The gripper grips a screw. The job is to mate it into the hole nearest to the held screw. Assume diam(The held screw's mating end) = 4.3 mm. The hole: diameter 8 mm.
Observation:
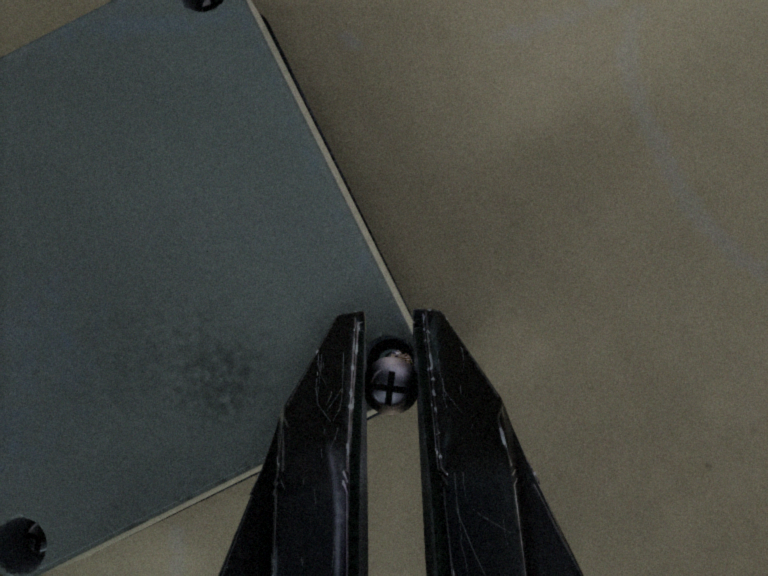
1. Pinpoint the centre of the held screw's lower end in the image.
(398, 363)

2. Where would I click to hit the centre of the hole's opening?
(387, 362)

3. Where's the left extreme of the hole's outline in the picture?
(360, 362)

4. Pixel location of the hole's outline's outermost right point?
(414, 362)

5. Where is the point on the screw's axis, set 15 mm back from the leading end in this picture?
(393, 377)

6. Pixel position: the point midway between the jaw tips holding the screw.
(388, 318)

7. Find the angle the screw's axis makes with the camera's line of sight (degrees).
8

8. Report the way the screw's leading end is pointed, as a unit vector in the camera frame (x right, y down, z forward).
[0.06, -0.04, 1.00]

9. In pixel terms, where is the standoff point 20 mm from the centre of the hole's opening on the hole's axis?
(376, 360)

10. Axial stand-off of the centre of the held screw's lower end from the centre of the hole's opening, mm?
Hard to tell from nearly end-on: roughly 0 to 12 mm. A look from the side would help.

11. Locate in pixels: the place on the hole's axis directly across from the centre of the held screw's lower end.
(387, 362)

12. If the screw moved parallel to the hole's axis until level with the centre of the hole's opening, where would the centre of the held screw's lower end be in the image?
(399, 363)

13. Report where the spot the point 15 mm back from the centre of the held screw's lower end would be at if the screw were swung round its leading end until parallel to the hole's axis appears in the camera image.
(392, 362)

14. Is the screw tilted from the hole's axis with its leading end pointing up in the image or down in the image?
up

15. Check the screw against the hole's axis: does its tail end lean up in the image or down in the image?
down
